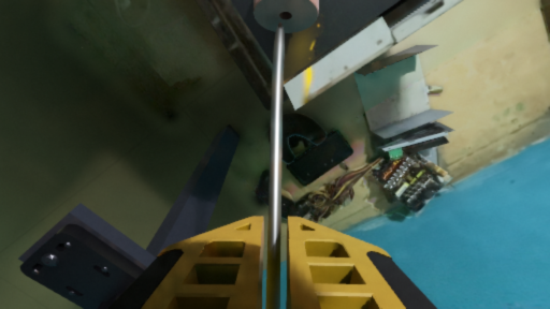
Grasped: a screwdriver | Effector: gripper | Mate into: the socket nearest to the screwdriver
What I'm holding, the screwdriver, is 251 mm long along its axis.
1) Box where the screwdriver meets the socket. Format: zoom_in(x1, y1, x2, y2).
zoom_in(220, 0, 330, 110)
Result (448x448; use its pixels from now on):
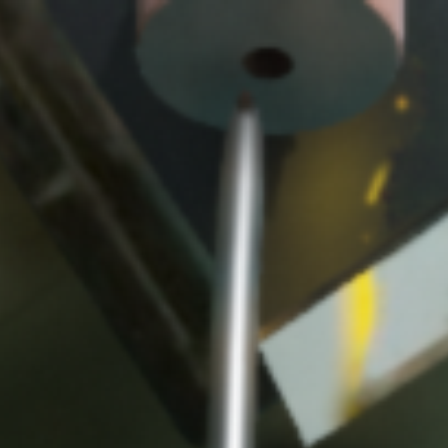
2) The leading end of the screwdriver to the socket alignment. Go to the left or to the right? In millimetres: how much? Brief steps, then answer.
Leading end at (245, 94), socket at (267, 64)
Gap along the axis ≈ 2.8 mm
Pushed straight in, it lands at (246, 71)
Its miss has a component of 21.0 px to the left
Scale that way ≈ 8.78 px/mm
Offset = 21.0 / 8.78 = 2.4 mm
Final answer: 2.4 mm right
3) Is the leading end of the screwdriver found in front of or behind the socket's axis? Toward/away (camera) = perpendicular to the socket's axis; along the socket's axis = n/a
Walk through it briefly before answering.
Leading end at (245, 94), socket at (267, 64)
Gap along the axis ≈ 2.8 mm
Pushed straight in, it lands at (246, 71)
Its miss has a component of 8.3 px away from the viewer
Scale that way ≈ 5.33 px/mm
Offset = 8.3 / 5.33 = 1.6 mm
Final answer: behind
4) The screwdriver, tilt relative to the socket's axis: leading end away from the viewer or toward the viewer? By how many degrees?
12° away
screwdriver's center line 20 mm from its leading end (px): (241, 242)
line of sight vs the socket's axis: 57°
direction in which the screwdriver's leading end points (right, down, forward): [0.03, -0.96, 0.28]
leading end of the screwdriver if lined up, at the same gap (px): (266, 87)
